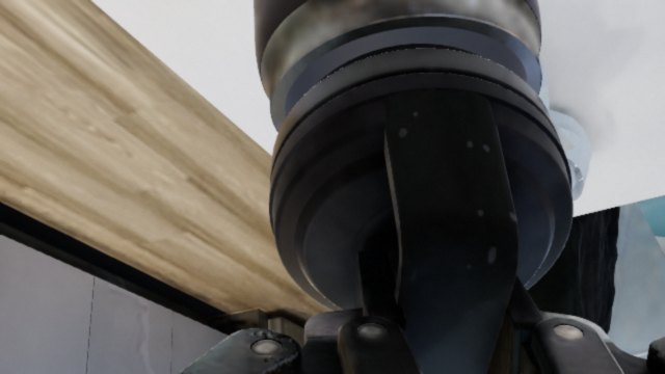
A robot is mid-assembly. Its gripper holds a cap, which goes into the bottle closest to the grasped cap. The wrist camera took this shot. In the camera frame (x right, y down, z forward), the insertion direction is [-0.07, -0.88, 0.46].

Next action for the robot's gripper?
Swing the cap's rear end 20.7° farther from the camera, pivoting on its leading end. Then guide it straight in.
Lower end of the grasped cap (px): [409, 151]
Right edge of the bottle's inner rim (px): [528, 87]
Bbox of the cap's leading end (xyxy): [287, 44, 534, 237]
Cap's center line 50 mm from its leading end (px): [430, 289]
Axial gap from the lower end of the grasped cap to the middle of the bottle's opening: 15 mm
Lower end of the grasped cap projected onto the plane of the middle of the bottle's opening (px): [403, 107]
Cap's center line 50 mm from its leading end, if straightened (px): [434, 324]
